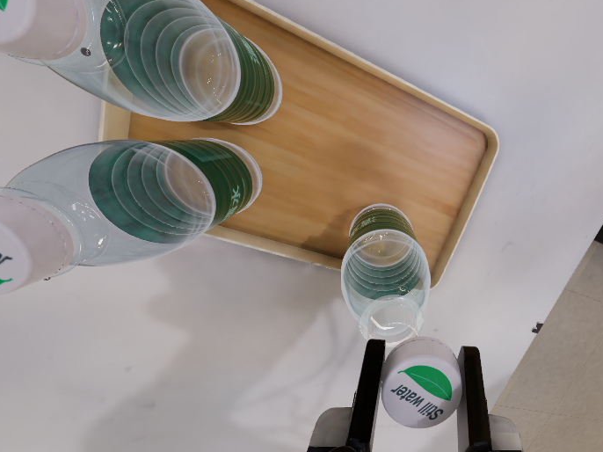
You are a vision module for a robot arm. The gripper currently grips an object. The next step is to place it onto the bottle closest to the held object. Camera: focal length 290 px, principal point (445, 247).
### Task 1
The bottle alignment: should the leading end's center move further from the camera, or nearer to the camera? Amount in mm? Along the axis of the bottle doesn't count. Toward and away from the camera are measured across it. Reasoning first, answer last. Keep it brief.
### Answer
Leading end at (421, 370), bottle at (394, 343)
Gap along the axis ≈ 18.8 mm
Pushed straight on, it lands at (415, 342)
Its miss has a component of 4.0 px further from the camera
Scale that way ≈ 1.63 px/mm
Offset = 4.0 / 1.63 = 2.5 mm
=> 2.5 mm nearer

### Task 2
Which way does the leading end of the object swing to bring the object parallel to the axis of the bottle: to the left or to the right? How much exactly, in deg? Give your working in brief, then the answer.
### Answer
Leading end at (421, 370)
10 mm back along its center line: (422, 385)
If it were straight, that would be at (425, 389)
The difference has a component of 2.6 px to the left
At about 2.5 px/mm, that's 2.6 / 2.5 = 1.0 mm
Its tail end leans asin(1.0 / 10) = 6° that way, so its leading end points to the right
=> 6° left

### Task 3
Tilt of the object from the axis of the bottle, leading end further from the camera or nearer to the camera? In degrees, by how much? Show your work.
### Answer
Leading end at (421, 370)
10 mm back along its center line: (422, 385)
If it were straight, that would be at (425, 389)
The difference has a component of 4.0 px nearer to the camera
At about 1.83 px/mm, that's 4.0 / 1.83 = 2.2 mm
Its tail end leans asin(2.2 / 10) = 13° that way, so its leading end points further from the camera
=> 13° further
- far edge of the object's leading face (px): (425, 404)
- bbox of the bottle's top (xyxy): [367, 321, 420, 364]
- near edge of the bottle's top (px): (390, 321)
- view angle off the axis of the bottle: 39°
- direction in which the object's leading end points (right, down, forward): [-0.11, -0.16, 0.98]
